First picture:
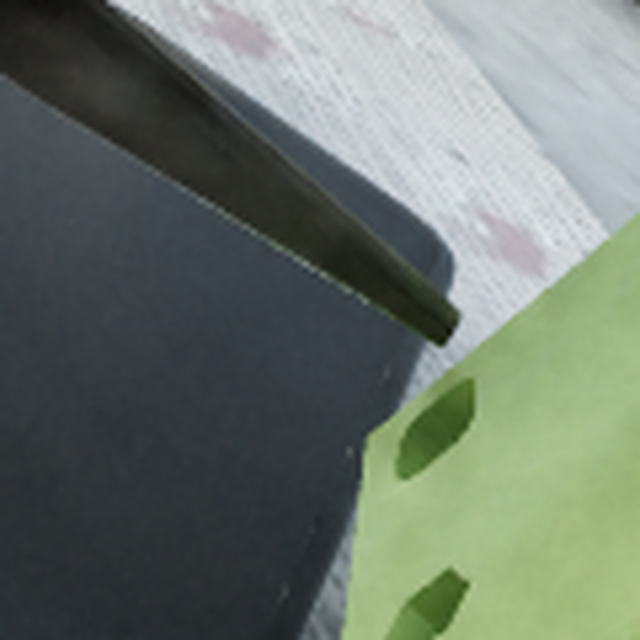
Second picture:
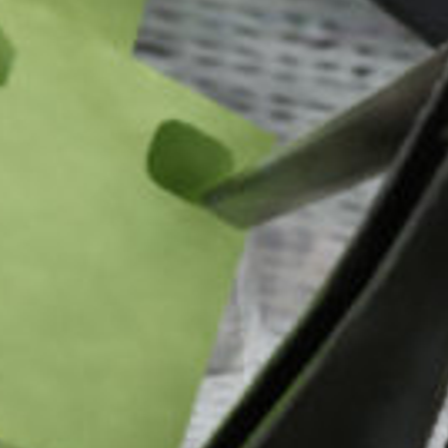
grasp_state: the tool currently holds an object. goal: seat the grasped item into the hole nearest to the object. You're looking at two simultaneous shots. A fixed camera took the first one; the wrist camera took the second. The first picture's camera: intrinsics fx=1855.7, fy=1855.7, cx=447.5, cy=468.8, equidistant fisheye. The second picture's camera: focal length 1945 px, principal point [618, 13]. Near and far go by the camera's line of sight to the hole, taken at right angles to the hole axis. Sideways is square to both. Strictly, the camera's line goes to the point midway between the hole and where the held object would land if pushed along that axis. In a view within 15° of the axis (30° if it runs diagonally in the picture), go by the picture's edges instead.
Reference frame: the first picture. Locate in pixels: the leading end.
[452, 330]
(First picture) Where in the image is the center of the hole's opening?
[436, 429]
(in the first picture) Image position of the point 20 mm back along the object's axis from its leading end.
[201, 144]
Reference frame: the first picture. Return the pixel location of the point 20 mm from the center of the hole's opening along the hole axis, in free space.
[212, 217]
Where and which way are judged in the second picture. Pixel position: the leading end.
[224, 212]
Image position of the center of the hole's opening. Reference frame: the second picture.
[190, 164]
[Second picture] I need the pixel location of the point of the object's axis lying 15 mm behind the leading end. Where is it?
[347, 149]
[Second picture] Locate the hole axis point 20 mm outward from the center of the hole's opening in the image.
[315, 97]
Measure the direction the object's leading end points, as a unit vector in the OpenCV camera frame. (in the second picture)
[-0.78, 0.40, 0.47]
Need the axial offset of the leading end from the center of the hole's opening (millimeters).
3.4
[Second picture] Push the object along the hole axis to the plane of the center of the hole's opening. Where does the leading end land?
[204, 222]
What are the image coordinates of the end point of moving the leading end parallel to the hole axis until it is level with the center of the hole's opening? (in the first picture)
[488, 365]
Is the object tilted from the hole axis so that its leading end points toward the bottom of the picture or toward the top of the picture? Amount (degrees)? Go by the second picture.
0.4 degrees down
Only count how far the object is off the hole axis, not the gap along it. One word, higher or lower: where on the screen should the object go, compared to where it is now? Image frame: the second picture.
higher
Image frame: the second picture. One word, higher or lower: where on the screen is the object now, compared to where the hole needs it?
lower
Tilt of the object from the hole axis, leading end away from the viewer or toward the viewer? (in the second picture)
Toward
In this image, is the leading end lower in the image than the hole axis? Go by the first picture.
No
